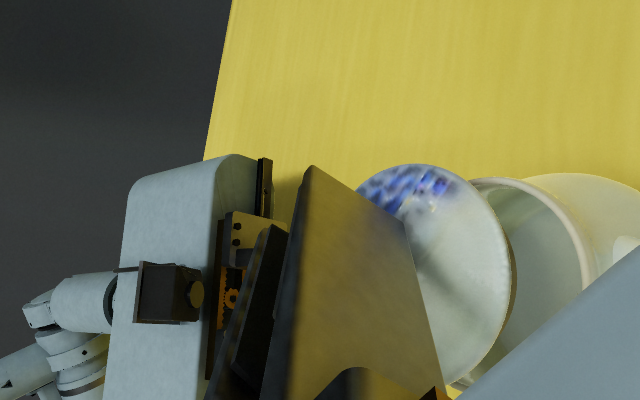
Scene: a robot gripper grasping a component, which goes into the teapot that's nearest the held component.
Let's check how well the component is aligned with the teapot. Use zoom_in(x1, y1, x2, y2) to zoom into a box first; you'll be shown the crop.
zoom_in(270, 40, 630, 400)
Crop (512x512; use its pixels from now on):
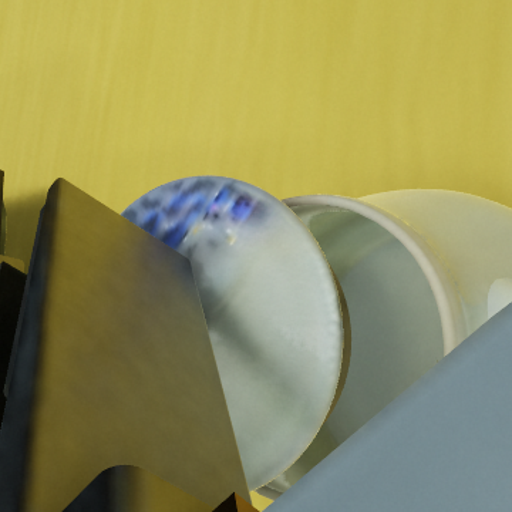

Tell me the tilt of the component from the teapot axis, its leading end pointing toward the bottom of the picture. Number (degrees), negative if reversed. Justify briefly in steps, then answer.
Leading end at (232, 335)
10 mm back along its center line: (205, 333)
If it were straight, that would be at (202, 331)
The difference has a component of 1.7 px toward the bottom of the picture
At about 4.95 px/mm, that's 1.7 / 4.95 = 0.3 mm
Its tail end leans asin(0.3 / 10) = 2° that way, so its leading end points toward the top of the picture
Final answer: -2

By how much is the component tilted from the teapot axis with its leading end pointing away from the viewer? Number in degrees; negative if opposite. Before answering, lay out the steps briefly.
Leading end at (232, 335)
10 mm back along its center line: (205, 333)
If it were straight, that would be at (202, 331)
The difference has a component of 3.3 px toward the viewer
At about 3.88 px/mm, that's 3.3 / 3.88 = 0.9 mm
Its tail end leans asin(0.9 / 10) = 5° that way, so its leading end points away from the viewer
Final answer: +5

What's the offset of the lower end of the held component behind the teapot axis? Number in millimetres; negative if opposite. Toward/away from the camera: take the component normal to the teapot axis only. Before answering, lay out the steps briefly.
Leading end at (232, 335), teapot at (294, 344)
Gap along the axis ≈ 2.8 mm
Pushed straight in, it lands at (240, 336)
Its miss has a component of 54.2 px away from the viewer
Scale that way ≈ 4.1 px/mm
Offset = 54.2 / 4.1 = 13.2 mm
Final answer: +13.2

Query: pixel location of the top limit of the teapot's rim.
(310, 202)

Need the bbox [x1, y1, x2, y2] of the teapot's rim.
[183, 203, 442, 497]

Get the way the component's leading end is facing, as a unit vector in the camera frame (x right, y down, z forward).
[0.70, 0.15, 0.70]
